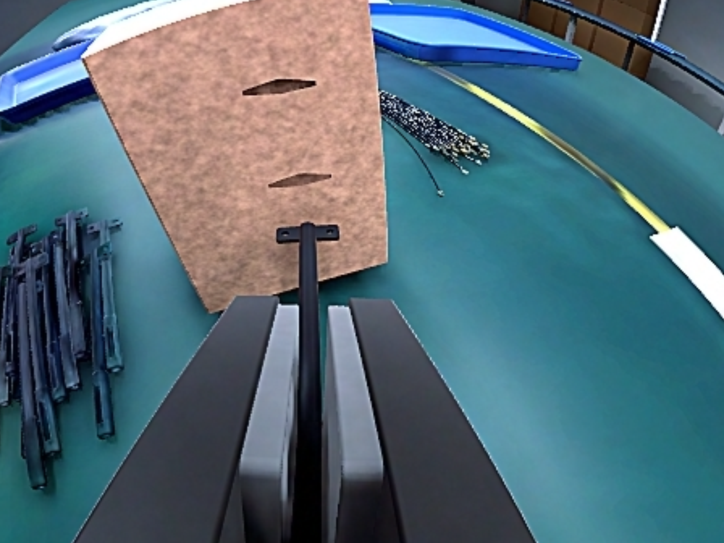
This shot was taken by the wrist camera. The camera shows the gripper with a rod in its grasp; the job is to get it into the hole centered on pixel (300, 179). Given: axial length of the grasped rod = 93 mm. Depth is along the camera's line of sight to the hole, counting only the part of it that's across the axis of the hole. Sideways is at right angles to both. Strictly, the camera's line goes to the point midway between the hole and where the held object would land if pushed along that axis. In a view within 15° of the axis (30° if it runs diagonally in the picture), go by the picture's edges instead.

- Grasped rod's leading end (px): (307, 226)
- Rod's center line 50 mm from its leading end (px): (308, 349)

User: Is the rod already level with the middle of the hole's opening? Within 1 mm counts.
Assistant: No
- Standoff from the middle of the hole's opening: 9 mm
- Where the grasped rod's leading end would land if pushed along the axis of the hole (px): (300, 209)
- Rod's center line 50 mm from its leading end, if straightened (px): (361, 364)
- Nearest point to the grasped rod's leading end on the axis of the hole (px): (307, 196)

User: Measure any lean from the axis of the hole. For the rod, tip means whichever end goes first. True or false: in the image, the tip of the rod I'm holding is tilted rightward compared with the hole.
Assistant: True

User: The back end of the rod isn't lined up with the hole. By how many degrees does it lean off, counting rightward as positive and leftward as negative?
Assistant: -10°

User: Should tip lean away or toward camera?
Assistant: toward

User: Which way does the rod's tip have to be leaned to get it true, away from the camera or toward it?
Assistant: Toward

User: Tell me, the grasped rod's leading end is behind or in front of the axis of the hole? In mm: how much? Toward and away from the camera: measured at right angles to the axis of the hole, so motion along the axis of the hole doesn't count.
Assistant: Behind, 10 mm
